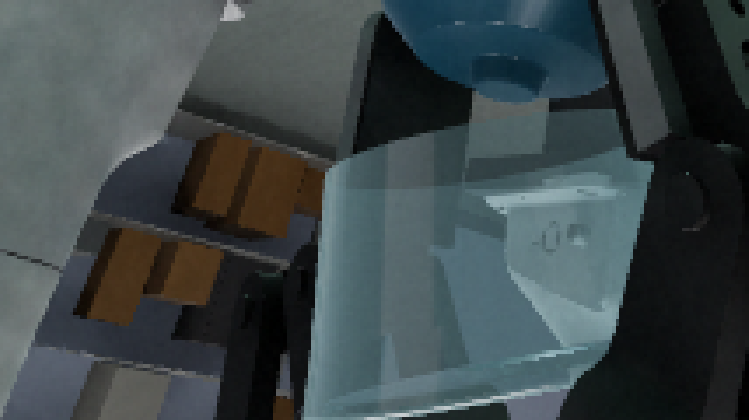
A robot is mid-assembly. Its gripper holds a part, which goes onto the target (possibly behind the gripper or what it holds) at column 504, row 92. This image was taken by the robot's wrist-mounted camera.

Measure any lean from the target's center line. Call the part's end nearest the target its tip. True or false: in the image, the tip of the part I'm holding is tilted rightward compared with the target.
False
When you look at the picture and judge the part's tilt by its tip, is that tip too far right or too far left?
The tip is too far left.
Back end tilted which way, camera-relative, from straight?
Away from the camera.
